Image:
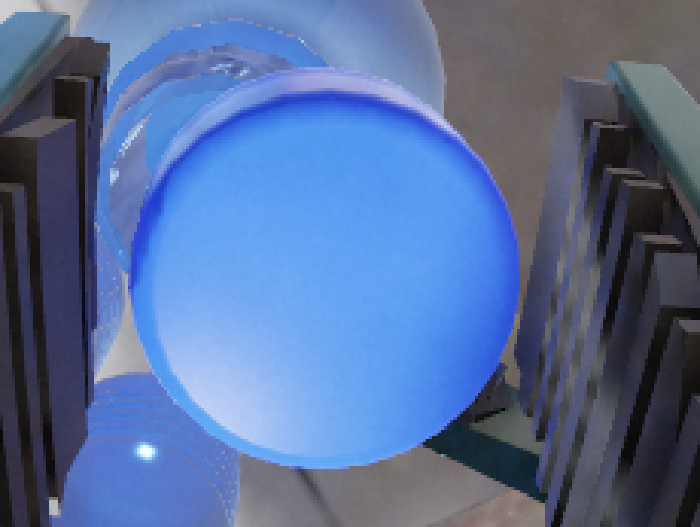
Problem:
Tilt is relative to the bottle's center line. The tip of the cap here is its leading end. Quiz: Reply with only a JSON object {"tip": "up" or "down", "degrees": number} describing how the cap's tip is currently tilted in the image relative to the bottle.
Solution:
{"tip": "down", "degrees": 3}
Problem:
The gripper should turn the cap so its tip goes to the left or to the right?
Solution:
So the tip goes to the right.
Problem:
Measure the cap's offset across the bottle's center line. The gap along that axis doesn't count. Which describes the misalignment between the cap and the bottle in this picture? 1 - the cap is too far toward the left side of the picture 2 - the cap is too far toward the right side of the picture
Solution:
2
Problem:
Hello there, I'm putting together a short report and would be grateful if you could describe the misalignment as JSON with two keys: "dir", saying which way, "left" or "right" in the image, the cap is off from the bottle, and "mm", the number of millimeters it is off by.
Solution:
{"dir": "right", "mm": 10.0}
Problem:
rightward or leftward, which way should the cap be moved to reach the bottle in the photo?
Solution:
leftward
